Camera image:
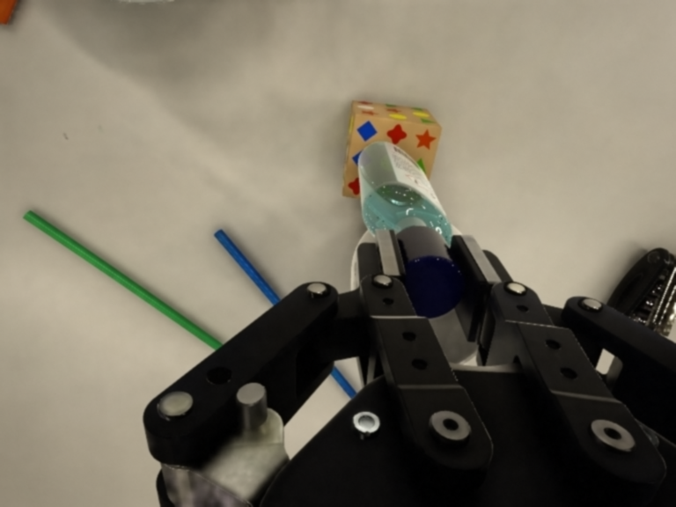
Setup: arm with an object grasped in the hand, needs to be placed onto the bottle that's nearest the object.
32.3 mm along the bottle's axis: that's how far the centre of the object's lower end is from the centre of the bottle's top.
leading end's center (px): (416, 253)
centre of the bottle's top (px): (410, 232)
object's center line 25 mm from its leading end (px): (428, 287)
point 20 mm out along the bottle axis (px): (417, 252)
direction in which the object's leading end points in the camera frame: [0.00, -0.45, 0.89]
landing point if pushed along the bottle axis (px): (406, 221)
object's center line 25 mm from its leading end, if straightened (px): (427, 287)
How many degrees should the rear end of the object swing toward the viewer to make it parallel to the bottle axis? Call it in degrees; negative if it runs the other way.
0
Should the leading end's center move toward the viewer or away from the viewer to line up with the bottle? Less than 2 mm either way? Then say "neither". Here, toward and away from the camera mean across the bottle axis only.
away
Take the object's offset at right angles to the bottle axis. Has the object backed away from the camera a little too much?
No
